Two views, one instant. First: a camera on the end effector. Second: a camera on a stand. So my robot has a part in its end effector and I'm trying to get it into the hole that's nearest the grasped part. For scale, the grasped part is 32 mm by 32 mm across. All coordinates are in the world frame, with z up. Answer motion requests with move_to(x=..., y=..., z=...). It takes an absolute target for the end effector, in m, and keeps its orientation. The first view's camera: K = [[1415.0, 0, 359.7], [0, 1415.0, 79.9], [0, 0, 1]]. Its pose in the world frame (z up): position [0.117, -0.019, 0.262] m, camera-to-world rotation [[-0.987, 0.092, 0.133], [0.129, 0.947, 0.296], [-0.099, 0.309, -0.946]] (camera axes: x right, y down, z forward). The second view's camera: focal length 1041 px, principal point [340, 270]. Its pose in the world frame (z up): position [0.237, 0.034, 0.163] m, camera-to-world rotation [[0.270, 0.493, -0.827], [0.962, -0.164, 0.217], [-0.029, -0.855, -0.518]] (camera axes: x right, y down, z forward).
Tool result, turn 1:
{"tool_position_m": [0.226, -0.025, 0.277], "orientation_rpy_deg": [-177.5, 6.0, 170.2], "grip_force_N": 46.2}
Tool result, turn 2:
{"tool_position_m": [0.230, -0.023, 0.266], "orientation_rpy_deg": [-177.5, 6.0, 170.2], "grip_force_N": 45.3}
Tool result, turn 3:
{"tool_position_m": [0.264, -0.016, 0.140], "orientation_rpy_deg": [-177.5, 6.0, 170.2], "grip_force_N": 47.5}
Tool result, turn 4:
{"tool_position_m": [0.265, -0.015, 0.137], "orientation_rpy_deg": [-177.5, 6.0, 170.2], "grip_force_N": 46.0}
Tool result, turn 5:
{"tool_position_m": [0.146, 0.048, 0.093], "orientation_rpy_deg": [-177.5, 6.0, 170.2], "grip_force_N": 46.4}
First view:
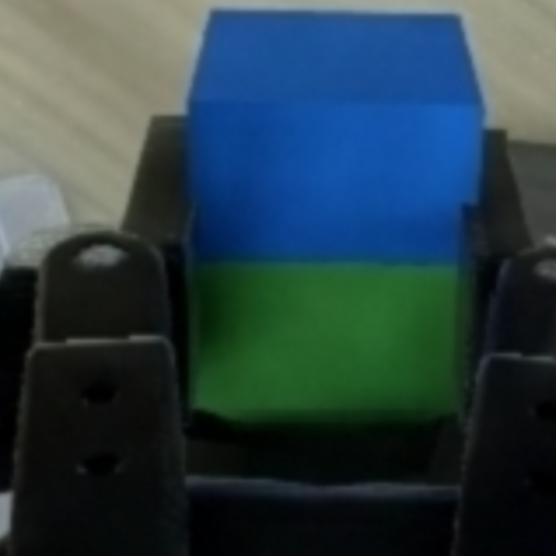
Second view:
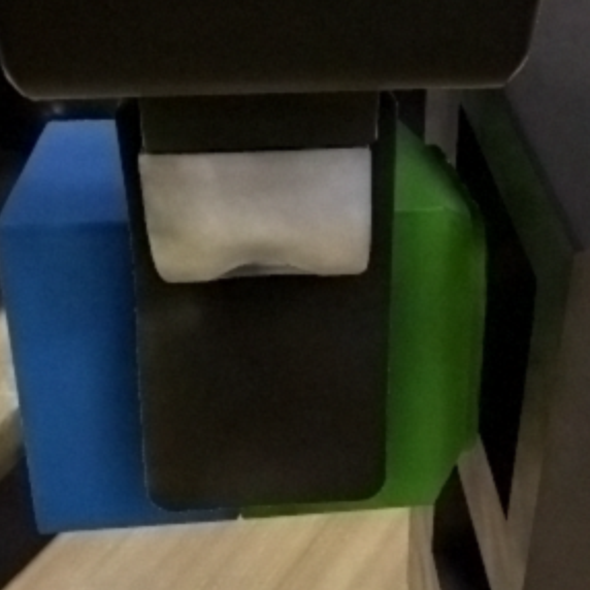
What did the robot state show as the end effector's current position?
[0.146, 0.048, 0.093]

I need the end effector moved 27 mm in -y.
move_to(x=0.146, y=0.021, z=0.093)

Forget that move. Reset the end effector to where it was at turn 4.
move_to(x=0.265, y=-0.015, z=0.137)
